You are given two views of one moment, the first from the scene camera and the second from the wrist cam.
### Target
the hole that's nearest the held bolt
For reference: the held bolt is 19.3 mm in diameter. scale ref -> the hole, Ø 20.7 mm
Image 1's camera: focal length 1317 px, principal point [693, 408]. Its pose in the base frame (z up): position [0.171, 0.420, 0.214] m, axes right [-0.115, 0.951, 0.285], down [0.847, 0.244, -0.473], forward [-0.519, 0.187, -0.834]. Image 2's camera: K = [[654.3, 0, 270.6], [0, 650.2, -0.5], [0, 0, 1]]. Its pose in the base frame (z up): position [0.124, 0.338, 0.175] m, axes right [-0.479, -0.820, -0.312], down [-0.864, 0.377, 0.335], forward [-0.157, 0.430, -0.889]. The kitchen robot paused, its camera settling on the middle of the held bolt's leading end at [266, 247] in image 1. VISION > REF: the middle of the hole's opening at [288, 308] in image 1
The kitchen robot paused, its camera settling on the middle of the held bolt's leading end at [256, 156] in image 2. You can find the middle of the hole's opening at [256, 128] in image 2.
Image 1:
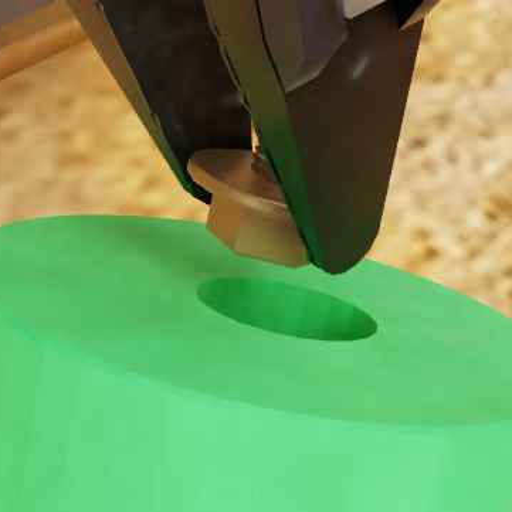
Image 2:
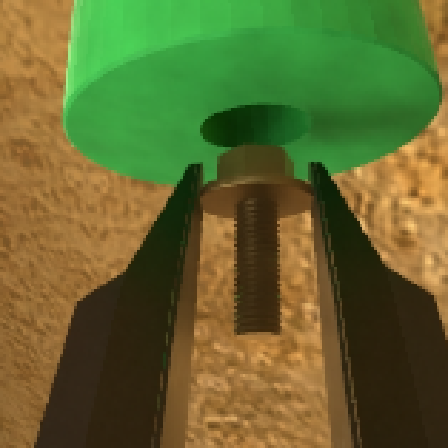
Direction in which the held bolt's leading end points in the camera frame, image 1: [-0.33, 0.89, 0.32]
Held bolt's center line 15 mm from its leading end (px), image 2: [257, 247]
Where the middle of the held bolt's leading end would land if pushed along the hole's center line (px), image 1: [252, 312]
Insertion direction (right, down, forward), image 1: [-0.29, 0.91, 0.28]
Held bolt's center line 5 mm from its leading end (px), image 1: [276, 205]
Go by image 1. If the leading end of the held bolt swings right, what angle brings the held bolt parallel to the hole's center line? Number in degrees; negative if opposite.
2
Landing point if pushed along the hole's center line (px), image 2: [252, 114]
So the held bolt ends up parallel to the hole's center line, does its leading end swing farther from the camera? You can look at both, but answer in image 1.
No
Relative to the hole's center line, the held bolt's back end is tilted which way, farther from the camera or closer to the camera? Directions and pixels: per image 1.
Closer
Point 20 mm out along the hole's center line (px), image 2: [264, 239]
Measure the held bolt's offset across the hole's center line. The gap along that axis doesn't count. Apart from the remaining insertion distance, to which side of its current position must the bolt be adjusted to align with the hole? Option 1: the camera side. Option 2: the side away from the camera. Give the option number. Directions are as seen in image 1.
2
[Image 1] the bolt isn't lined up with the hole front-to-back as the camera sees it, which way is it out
forward, toward the camera
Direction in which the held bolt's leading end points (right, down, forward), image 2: [-0.02, -0.81, 0.58]
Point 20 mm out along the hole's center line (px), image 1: [324, 142]
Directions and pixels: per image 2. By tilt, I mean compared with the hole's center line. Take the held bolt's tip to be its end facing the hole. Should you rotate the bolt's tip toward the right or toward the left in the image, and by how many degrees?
Toward the left, 3°
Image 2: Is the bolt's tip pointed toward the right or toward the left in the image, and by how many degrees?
Toward the right, 3°
